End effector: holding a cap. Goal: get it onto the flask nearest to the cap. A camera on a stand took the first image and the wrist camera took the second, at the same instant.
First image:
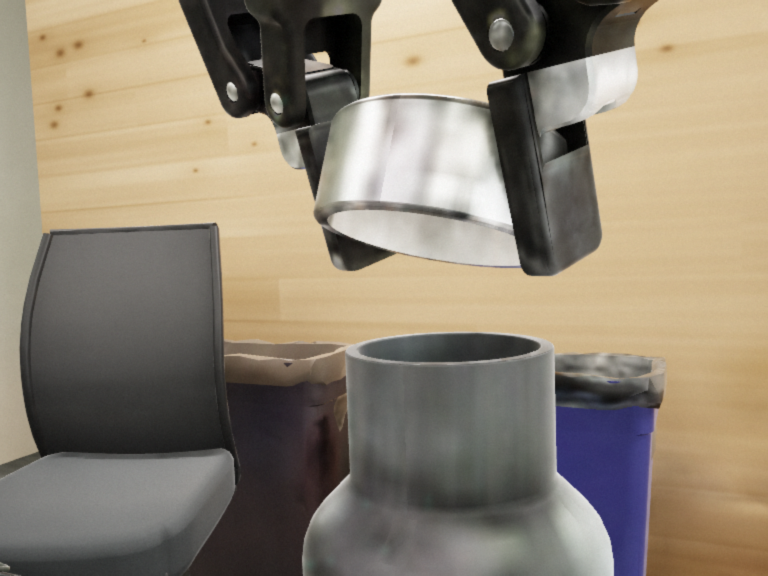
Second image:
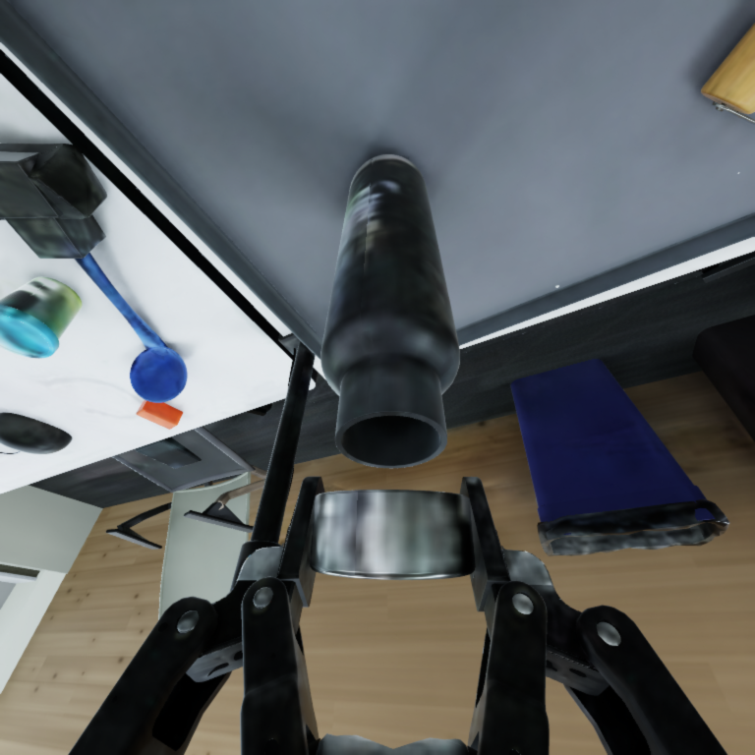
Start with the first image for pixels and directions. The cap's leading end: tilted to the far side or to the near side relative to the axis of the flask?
near side

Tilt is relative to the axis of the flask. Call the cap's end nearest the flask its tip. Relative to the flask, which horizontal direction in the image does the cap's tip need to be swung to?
Right

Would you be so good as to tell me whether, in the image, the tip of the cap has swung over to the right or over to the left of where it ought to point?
It has swung 11.8° over to the left.

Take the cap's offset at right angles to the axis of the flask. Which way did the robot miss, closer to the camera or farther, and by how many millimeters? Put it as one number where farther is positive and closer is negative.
-2.6 mm

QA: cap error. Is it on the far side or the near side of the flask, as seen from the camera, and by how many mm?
Near side, 2.6 mm

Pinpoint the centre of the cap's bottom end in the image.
(434, 241)

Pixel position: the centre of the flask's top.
(448, 345)

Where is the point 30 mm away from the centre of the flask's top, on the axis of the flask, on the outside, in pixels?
(443, 216)

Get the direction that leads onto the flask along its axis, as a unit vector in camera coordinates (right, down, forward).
[0.04, 1.00, 0.07]

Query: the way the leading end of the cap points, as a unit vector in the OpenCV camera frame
[-0.18, 0.98, -0.11]

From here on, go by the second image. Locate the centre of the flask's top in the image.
(390, 443)

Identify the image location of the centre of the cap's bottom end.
(391, 497)

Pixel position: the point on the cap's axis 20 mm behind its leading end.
(391, 558)

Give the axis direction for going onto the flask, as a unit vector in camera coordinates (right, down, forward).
[0.01, -0.76, 0.65]

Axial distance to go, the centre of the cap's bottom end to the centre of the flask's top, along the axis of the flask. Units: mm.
24.5 mm

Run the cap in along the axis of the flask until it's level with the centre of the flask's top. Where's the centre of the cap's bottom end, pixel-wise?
(390, 439)

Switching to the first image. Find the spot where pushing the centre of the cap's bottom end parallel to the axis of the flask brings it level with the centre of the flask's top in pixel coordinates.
(437, 347)

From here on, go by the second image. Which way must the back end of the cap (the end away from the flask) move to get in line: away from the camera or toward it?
Toward it

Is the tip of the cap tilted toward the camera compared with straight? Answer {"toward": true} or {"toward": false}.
{"toward": true}
